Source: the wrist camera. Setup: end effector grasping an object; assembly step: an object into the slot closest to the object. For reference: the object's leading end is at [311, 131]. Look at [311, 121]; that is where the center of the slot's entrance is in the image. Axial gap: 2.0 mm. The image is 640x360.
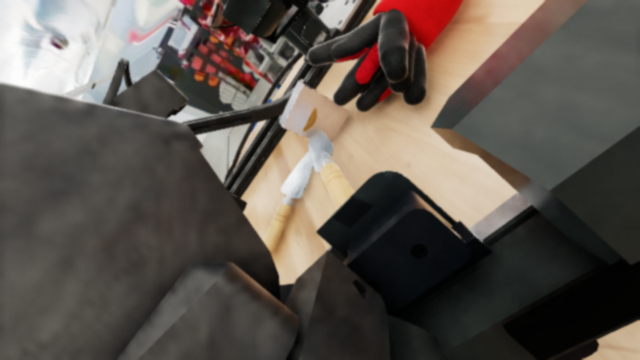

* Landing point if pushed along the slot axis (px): [310, 131]

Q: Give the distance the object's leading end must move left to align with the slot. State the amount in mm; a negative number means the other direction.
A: -1.7

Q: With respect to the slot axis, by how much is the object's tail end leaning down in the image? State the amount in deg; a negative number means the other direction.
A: 0

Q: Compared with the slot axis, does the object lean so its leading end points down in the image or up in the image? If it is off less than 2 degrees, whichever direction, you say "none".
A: none

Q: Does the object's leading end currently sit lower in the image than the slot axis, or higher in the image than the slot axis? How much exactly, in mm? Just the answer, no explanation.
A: Lower, 12.0 mm

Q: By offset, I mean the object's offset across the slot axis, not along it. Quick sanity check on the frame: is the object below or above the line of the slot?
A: Below
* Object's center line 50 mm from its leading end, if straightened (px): [325, 151]
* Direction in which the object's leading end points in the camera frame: [-0.25, -0.58, 0.78]
